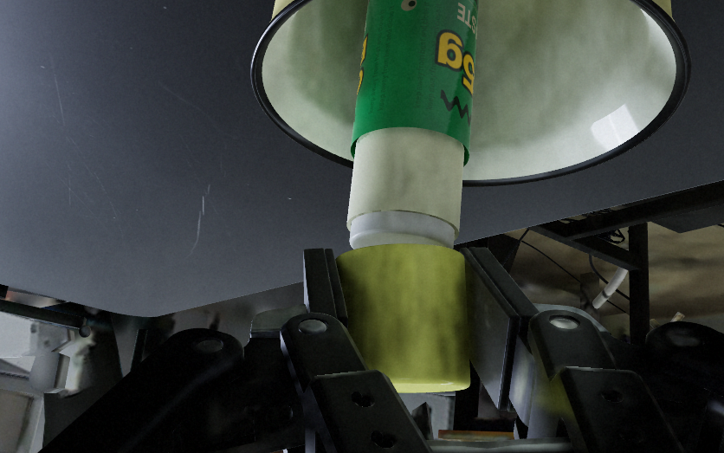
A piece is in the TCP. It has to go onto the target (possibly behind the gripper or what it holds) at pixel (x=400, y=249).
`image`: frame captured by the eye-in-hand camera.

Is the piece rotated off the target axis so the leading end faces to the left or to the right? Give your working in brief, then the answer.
Leading end at x=398, y=260
20 mm back along its center line: x=401, y=345
If it were straight, that would be at x=390, y=343
The difference has a component of 10.8 px to the right
At about 4.44 px/mm, that's 10.8 / 4.44 = 2.4 mm
Its back end leans asin(2.4 / 20) = 7° that way, so its leading end points to the left
=> Left

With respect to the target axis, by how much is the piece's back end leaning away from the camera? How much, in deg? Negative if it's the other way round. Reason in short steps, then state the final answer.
If it were straight, the piece would be seen about 72° from end-on
It's seen about 76° from end-on
Its back end leans 76 - 72 = 4° further from the camera, so its leading end points nearer to the camera
=> +4

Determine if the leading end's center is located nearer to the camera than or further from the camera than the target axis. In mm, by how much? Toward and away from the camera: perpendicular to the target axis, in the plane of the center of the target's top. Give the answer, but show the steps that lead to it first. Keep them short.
Leading end at x=398, y=260, target at x=400, y=249
Gap along the axis ≈ 3.5 mm
Pushed straight on, it lands at x=400, y=246
Its miss has a component of 3.2 px nearer to the camera
Scale that way ≈ 1.33 px/mm
Offset = 3.2 / 1.33 = 2.4 mm
=> 2.4 mm nearer
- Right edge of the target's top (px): x=453, y=254
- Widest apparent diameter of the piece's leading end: 129 px
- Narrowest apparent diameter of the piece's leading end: 32 px
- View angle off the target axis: 71°
